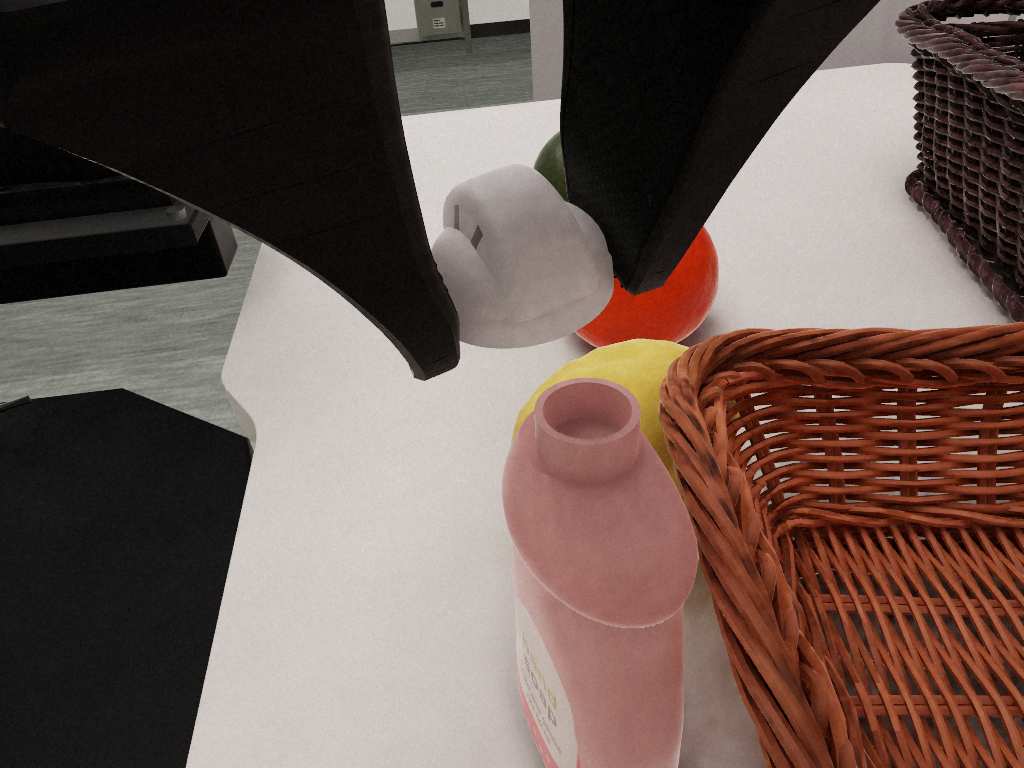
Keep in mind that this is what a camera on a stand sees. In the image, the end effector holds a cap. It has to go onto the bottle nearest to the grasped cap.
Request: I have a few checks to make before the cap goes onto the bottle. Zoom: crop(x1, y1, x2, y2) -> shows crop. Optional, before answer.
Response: crop(330, 40, 810, 520)
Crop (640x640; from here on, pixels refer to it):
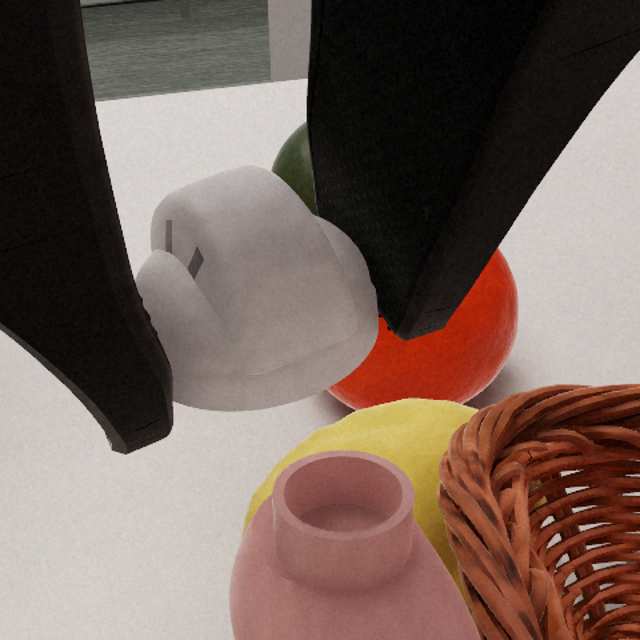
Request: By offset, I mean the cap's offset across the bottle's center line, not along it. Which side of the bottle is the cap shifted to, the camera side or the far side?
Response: The camera side, 2.6 mm.
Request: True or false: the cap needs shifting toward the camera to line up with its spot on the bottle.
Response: False
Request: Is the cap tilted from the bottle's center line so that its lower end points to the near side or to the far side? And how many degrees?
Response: 4 degrees to the far side
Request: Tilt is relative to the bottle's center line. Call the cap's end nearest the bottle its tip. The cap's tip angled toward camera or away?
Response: away
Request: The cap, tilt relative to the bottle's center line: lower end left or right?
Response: Right
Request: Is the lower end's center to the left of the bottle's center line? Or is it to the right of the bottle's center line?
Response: Left
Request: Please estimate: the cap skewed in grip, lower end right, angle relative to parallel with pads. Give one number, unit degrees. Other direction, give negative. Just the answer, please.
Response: -2
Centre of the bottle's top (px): [342, 492]
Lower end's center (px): [256, 340]
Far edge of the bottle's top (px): [339, 449]
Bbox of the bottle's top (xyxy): [272, 450, 413, 539]
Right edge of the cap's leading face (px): [378, 325]
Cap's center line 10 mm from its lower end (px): [243, 264]
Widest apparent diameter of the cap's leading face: 244 px
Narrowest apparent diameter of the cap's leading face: 136 px
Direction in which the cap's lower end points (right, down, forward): [0.16, 0.74, 0.65]
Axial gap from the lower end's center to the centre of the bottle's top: 25.3 mm
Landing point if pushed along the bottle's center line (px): [267, 506]
